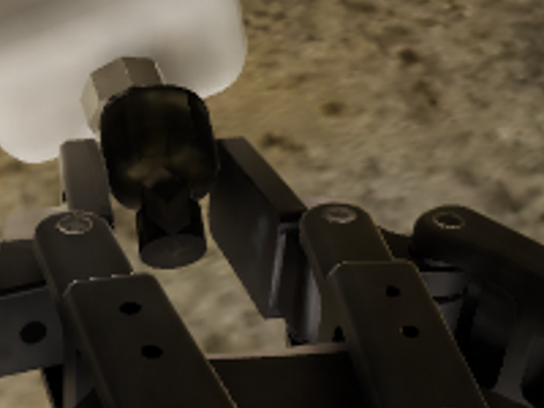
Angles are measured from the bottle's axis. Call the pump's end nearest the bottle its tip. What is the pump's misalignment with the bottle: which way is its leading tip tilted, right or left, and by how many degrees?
Right, 9 degrees

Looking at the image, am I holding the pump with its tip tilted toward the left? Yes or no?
No

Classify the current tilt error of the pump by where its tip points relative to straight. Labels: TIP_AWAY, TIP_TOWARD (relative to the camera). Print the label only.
TIP_TOWARD

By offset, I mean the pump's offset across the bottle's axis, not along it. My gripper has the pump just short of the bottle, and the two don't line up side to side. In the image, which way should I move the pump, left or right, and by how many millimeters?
Left, 3.9 mm

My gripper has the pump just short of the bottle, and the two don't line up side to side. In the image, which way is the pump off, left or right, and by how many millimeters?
Right, 3.9 mm

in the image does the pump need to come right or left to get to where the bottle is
left

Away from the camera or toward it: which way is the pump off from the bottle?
toward
